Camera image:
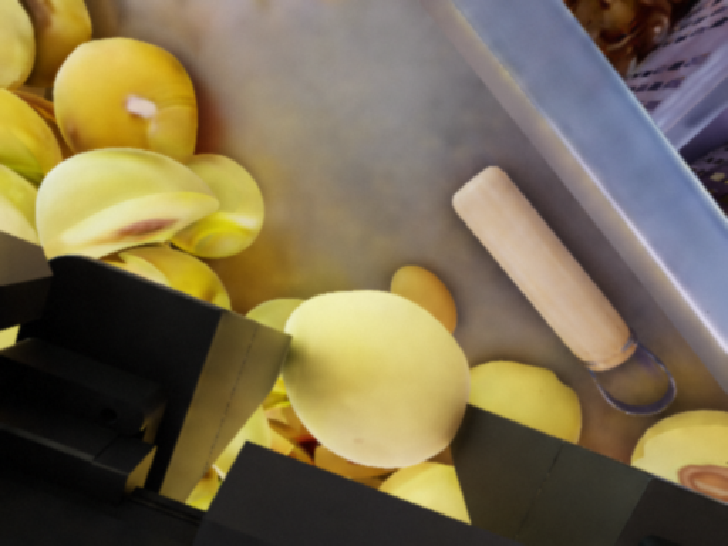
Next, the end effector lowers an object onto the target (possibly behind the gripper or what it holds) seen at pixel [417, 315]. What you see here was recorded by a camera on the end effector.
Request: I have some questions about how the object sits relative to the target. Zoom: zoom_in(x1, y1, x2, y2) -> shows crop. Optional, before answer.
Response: zoom_in(220, 200, 540, 520)
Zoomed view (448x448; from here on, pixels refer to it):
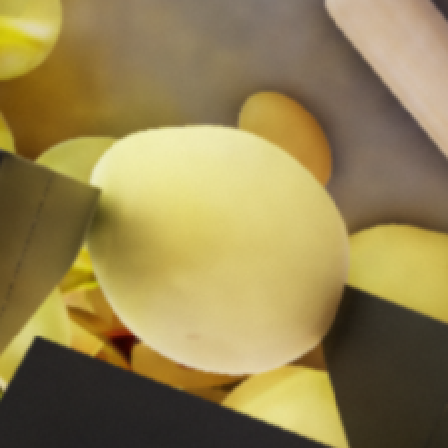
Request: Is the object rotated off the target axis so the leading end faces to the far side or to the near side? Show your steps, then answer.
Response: If it were straight, the object would be seen about 38° from end-on
It's seen about 46° from end-on
Its back end leans 46 - 38 = 8° to the far side, so its leading end points to the near side
Answer: Near side
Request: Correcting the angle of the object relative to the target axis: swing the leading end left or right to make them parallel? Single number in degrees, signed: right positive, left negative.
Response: 12
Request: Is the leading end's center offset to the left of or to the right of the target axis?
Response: Left
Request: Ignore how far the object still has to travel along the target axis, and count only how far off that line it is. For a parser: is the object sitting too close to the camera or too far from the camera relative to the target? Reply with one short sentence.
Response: It is too close to the camera.
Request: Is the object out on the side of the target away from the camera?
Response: No
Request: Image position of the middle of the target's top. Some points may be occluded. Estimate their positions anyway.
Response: [276, 160]
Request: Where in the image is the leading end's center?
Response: [217, 237]
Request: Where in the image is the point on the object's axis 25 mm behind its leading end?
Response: [202, 324]
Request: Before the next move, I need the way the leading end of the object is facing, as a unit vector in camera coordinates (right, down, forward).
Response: [0.15, -0.54, 0.83]
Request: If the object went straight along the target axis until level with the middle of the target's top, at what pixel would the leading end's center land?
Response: [264, 143]
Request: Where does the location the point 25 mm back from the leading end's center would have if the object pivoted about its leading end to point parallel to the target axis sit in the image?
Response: [183, 304]
